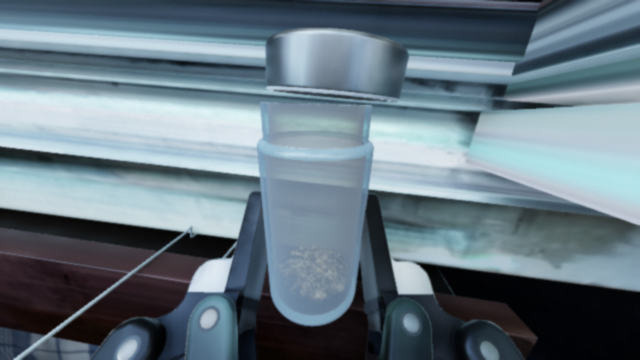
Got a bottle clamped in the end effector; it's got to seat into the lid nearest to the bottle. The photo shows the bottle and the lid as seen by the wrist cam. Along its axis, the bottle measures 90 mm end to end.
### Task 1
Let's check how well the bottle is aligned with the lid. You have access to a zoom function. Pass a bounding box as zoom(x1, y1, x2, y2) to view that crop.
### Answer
zoom(210, 40, 510, 340)
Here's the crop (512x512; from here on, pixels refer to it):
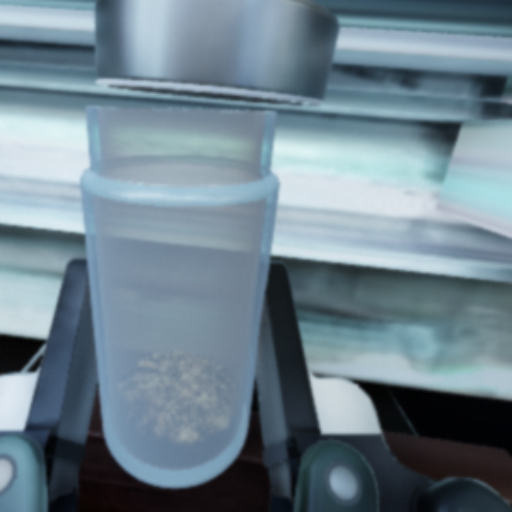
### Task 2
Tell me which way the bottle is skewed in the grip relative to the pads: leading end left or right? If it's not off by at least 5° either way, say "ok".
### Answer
ok
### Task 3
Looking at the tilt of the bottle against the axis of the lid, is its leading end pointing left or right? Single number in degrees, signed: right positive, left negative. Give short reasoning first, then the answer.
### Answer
Leading end at (182, 108)
50 mm back along its center line: (178, 314)
If it were straight, that would be at (167, 313)
The difference has a component of 11.6 px right
At about 3.83 px/mm, that's 11.6 / 3.83 = 3.0 mm
Its back end leans asin(3.0 / 50) = 3° that way, so its leading end points left
Final answer: -3
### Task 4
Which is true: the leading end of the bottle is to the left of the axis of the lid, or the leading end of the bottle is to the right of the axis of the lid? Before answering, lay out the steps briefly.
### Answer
Leading end at (182, 108), lid at (208, 95)
Gap along the axis ≈ 2.9 mm
Pushed straight in, it lands at (183, 93)
Its miss has a component of 25.4 px left
Scale that way ≈ 4.91 px/mm
Offset = 25.4 / 4.91 = 5.2 mm
Final answer: left
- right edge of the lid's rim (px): (307, 104)
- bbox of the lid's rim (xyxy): [105, 84, 312, 104]
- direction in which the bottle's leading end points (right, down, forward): [0.02, -0.93, -0.36]
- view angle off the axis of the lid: 88°
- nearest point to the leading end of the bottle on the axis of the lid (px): (206, 110)
